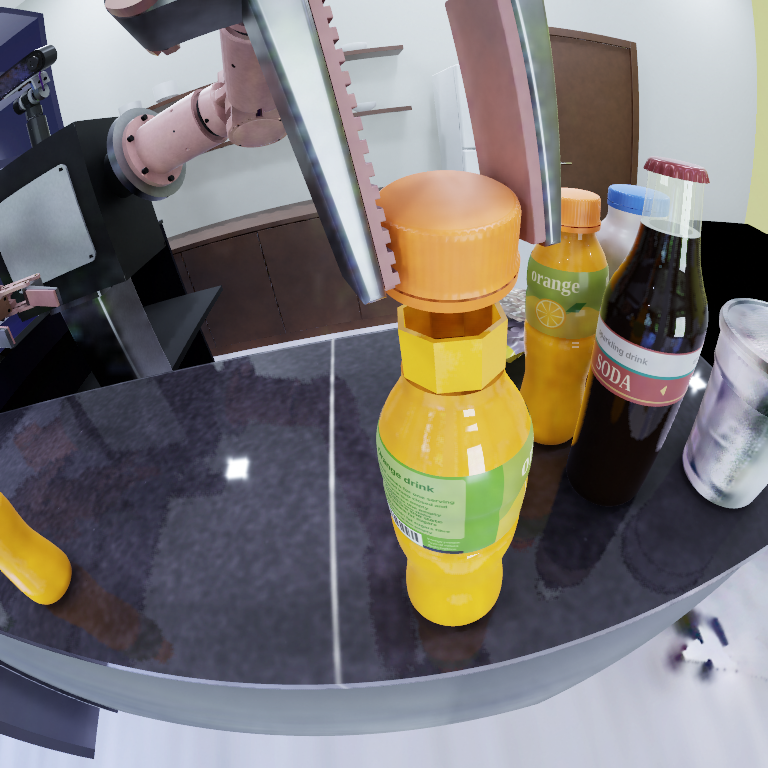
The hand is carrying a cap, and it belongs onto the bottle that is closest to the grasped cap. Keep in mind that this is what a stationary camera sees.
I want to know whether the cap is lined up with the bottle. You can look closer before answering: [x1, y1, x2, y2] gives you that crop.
[330, 150, 580, 400]
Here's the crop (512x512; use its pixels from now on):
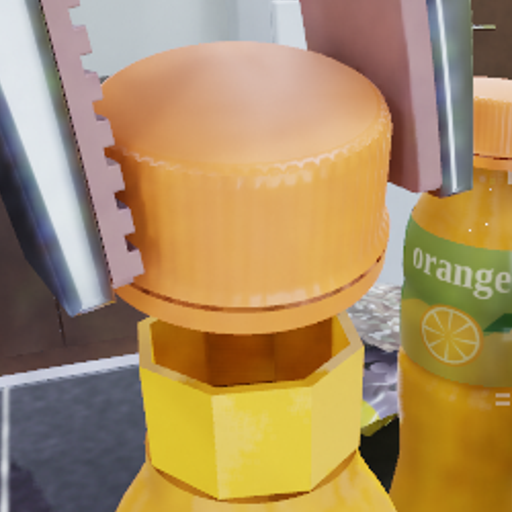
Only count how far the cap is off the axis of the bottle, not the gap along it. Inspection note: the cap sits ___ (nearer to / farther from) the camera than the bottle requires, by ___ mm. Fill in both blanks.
Farther from, 2 mm
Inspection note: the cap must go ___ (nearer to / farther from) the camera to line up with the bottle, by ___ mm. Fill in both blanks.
Nearer to, 2 mm
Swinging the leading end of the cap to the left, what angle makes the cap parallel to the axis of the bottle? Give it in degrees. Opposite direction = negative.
-2
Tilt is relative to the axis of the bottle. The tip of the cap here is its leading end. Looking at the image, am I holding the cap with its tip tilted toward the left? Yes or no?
Yes
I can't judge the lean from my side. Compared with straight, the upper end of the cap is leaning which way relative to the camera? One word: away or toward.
toward
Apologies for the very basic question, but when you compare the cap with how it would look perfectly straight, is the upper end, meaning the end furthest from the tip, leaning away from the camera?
No
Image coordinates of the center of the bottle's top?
(246, 333)
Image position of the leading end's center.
(239, 235)
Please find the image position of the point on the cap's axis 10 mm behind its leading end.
(238, 157)
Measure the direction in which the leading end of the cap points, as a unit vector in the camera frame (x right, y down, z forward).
[0.12, 0.60, 0.79]
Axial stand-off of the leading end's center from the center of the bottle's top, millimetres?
11 mm
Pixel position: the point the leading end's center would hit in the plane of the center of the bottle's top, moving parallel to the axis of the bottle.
(245, 325)
